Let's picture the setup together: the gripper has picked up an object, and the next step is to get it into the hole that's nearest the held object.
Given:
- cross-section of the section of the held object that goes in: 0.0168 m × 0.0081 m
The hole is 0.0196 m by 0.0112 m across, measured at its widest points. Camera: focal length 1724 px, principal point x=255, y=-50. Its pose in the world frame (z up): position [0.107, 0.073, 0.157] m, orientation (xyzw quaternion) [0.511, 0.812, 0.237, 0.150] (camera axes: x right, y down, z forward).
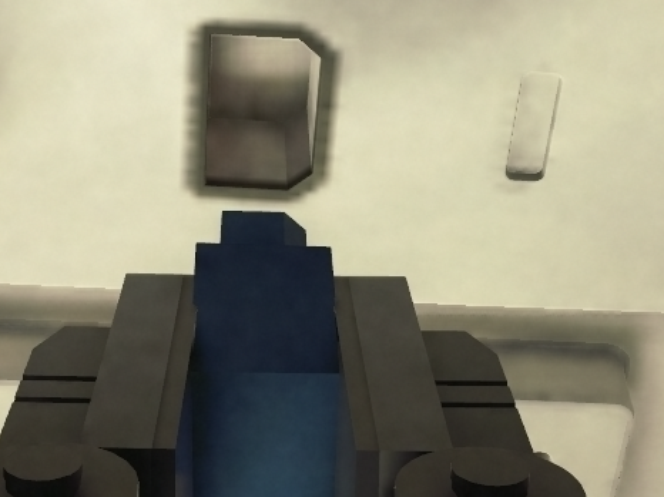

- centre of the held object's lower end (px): x=262, y=284
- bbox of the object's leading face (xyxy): [220, 210, 305, 355]
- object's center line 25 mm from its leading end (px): x=263, y=469
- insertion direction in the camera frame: [0.00, -0.54, 0.84]
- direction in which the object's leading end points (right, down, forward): [0.00, -0.43, 0.90]
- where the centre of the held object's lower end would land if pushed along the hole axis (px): x=262, y=141

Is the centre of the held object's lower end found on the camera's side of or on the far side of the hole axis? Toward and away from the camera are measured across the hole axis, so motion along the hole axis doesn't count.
far side

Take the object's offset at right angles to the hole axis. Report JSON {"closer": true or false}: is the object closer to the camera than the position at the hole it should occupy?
{"closer": false}

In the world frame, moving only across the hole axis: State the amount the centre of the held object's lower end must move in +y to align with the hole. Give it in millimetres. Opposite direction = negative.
-2

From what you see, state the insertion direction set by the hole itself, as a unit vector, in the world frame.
[0.00, 0.00, -1.00]

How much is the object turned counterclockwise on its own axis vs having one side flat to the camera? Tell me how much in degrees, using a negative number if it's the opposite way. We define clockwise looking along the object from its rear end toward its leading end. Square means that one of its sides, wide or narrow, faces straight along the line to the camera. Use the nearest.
-1

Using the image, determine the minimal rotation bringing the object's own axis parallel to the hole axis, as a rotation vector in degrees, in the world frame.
[-3, 7, 0]

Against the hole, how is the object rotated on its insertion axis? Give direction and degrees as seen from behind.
Anticlockwise 3°

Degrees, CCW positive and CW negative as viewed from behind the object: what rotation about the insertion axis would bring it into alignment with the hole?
-3°

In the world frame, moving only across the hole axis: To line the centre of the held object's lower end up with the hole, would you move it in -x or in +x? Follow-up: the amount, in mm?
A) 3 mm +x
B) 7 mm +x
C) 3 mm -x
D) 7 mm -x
C

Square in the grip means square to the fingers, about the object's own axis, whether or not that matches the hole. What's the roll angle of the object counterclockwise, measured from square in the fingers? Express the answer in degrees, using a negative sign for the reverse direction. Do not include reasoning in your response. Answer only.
0

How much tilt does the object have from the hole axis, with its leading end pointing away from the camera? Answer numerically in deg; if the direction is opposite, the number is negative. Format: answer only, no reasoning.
+7

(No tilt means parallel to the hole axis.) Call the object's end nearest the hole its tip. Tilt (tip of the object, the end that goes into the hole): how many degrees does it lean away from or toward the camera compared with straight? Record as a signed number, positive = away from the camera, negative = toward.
7°
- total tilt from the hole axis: 7°
